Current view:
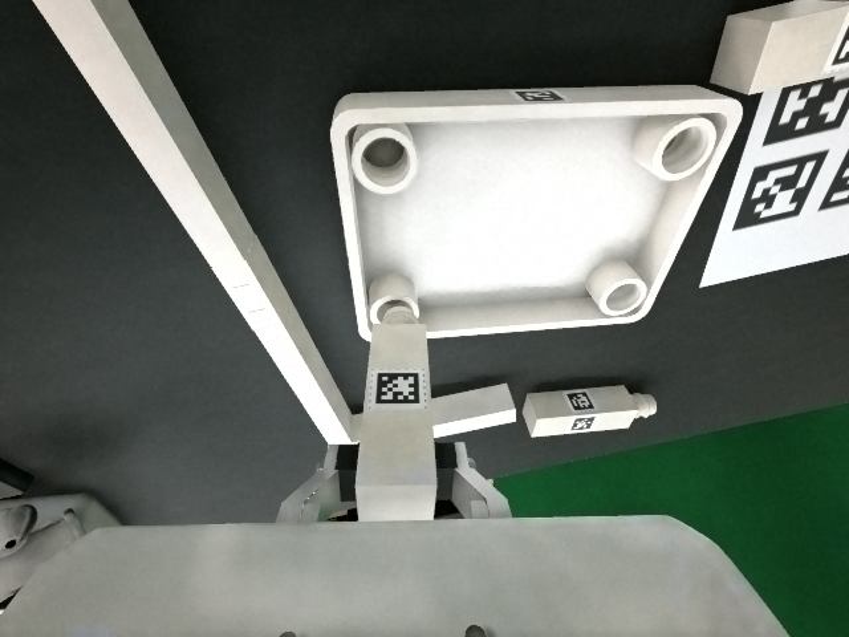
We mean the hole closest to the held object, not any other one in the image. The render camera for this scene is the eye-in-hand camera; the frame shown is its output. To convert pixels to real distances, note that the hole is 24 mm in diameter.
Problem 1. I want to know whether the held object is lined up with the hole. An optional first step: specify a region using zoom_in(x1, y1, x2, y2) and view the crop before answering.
zoom_in(330, 260, 490, 420)
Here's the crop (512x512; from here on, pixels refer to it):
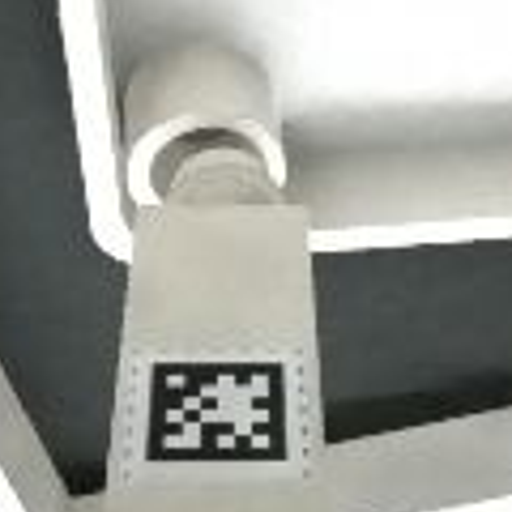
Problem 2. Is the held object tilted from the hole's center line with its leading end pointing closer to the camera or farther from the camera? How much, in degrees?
Farther, 5 degrees
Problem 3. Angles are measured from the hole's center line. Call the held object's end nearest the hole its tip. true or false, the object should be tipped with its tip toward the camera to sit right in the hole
true
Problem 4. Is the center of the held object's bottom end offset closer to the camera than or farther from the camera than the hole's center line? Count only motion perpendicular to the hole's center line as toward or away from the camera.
Closer
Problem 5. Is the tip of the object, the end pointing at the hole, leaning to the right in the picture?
Yes
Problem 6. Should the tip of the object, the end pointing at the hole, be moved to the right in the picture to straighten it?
No
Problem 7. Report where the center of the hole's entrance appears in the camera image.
[208, 174]
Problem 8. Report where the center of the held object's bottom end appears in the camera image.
[223, 187]
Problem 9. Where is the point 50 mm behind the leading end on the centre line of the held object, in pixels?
[220, 361]
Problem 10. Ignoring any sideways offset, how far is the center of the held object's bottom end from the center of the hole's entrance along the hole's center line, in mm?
9 mm
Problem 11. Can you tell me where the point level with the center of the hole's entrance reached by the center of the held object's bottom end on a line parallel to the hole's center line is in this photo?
[220, 159]
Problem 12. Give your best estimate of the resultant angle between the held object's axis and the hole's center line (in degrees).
7 degrees
